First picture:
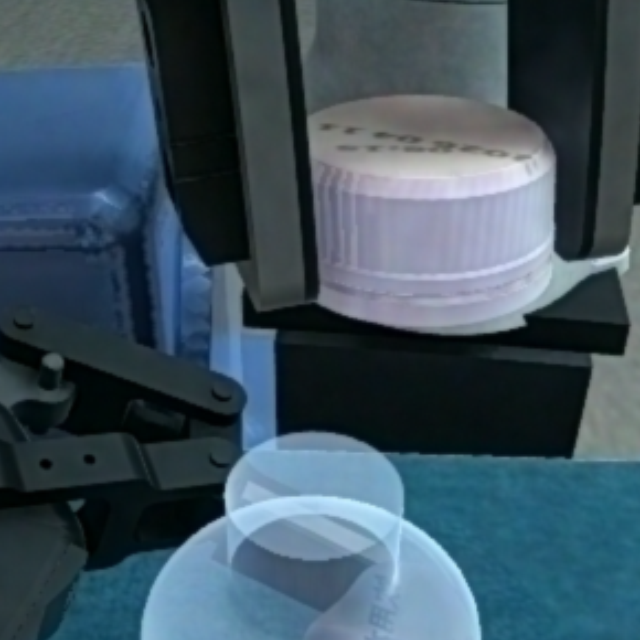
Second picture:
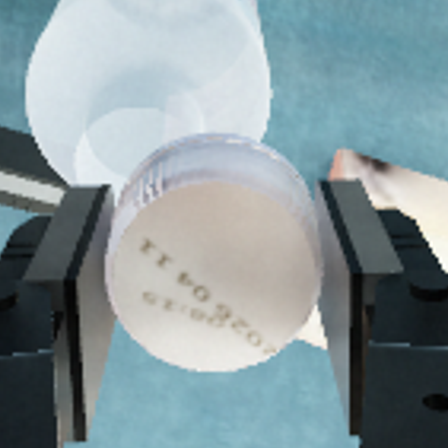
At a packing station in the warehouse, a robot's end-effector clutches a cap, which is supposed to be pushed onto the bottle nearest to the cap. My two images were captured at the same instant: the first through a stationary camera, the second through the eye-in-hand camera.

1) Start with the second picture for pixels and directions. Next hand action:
Tilt the cap's tail end 7 deg away from the camera, pivoting on its leading end. Shift the cap 14.0 mm left and 4.9 mm away from the camera. Then slide it straight on.
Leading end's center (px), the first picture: (419, 262)
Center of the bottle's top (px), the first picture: (314, 491)
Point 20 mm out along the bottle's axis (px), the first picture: (315, 379)
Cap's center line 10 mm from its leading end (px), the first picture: (419, 187)
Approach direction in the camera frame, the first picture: [0.12, 0.72, 0.68]
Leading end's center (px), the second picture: (214, 229)
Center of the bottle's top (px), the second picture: (138, 166)
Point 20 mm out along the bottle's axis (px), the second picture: (132, 214)
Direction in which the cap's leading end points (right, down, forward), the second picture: [-0.01, -0.21, 0.98]
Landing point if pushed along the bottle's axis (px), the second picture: (211, 146)
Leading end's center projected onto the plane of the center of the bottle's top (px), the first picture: (404, 457)
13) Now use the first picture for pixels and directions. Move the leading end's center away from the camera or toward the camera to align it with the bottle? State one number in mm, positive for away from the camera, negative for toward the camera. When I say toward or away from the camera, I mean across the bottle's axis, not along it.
-8.1
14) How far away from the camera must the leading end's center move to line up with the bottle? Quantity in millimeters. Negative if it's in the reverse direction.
-8.1
